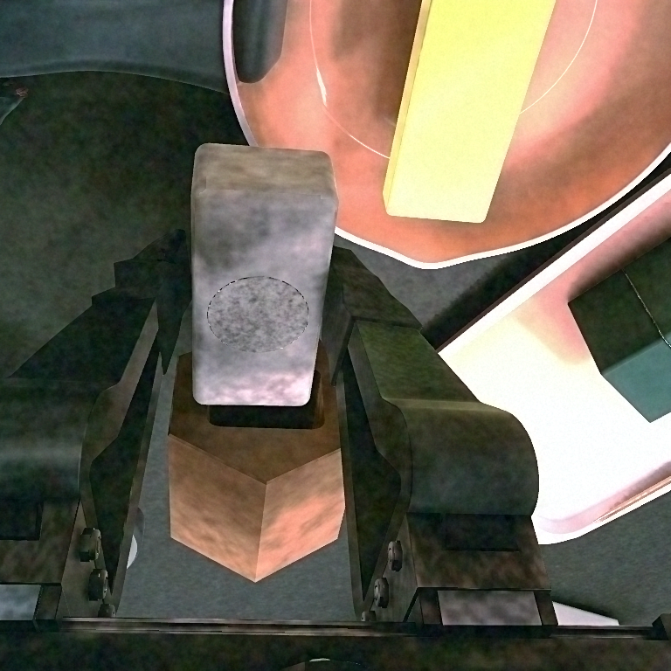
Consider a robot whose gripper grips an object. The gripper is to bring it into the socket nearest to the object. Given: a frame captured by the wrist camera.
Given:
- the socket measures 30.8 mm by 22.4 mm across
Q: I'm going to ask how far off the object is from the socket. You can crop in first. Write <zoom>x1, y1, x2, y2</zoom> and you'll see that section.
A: <zoom>100, 120, 470, 490</zoom>
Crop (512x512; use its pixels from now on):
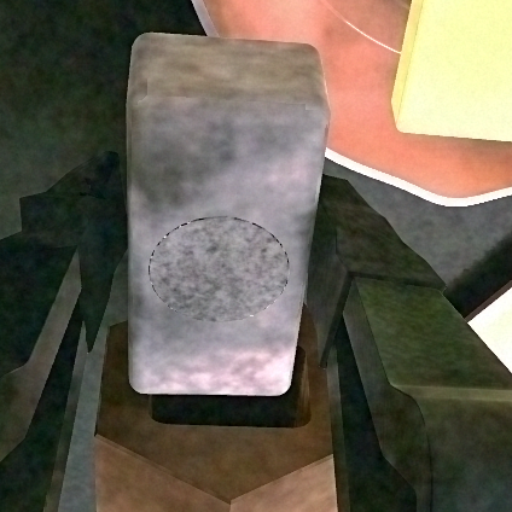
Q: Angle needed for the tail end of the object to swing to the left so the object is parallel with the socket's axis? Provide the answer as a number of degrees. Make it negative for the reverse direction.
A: -1
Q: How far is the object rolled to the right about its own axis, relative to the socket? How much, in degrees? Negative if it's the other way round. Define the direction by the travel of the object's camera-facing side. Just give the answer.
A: 1
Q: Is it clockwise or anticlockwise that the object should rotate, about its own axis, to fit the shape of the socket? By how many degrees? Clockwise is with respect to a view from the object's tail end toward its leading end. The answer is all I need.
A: 1 degree clockwise
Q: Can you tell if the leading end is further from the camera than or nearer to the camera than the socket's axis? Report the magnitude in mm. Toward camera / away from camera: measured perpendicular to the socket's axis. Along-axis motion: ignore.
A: 2 mm further
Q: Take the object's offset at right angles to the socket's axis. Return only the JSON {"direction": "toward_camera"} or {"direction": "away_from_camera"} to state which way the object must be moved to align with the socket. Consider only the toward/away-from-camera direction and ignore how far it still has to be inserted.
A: {"direction": "toward_camera"}
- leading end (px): [209, 359]
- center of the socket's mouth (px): [230, 381]
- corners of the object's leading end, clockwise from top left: [135, 320], [281, 324], [288, 400], [130, 398]
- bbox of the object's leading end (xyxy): [130, 320, 288, 400]
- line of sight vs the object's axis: 44 degrees
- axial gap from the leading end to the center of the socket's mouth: 4 mm
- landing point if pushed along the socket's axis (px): [208, 373]
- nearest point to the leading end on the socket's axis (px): [232, 367]
